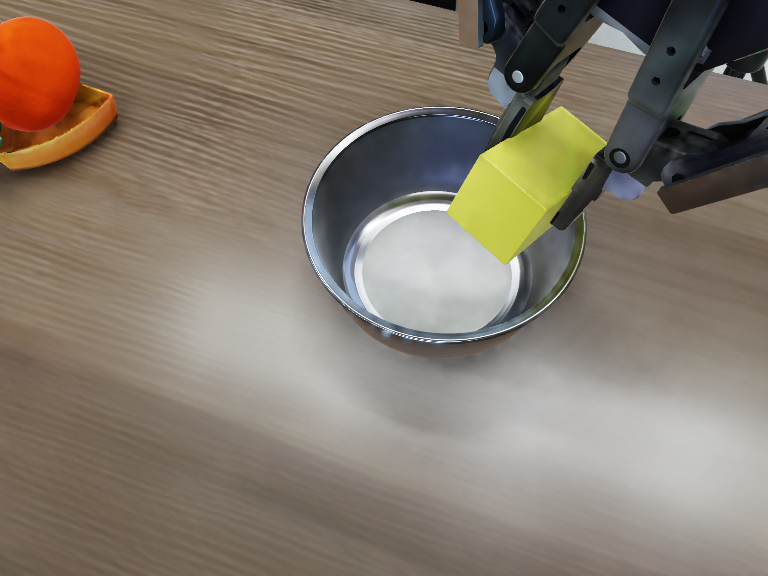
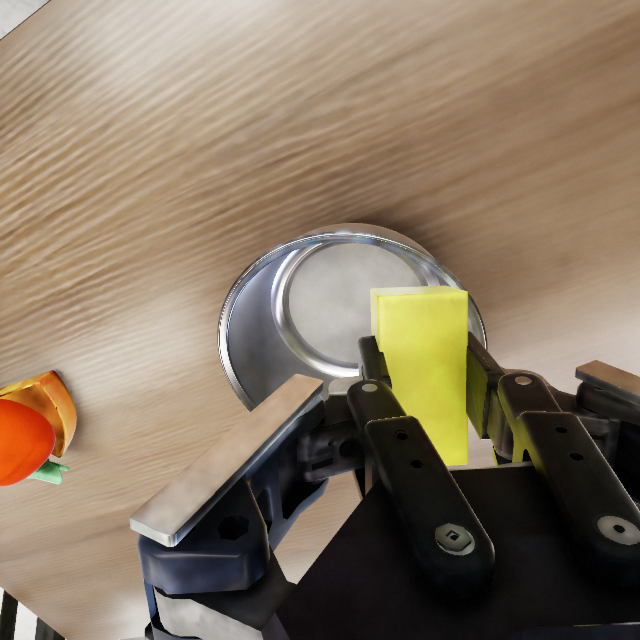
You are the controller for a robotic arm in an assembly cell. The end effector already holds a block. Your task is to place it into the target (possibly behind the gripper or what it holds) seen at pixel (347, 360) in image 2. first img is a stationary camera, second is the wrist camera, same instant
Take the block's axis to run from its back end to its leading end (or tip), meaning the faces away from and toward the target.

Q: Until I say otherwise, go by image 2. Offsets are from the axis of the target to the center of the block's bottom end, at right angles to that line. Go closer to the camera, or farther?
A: Farther.

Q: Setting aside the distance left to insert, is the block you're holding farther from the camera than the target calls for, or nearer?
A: Nearer

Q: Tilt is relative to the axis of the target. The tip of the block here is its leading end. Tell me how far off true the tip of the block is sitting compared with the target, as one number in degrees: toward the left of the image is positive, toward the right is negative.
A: 7°

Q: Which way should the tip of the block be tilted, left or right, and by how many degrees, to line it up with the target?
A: Right, 7 degrees

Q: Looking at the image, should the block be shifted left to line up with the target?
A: Yes

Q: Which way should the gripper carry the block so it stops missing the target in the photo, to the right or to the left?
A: It should carry it to the left.

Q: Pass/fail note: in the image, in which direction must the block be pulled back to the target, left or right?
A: Left

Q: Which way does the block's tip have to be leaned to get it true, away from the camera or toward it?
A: Toward
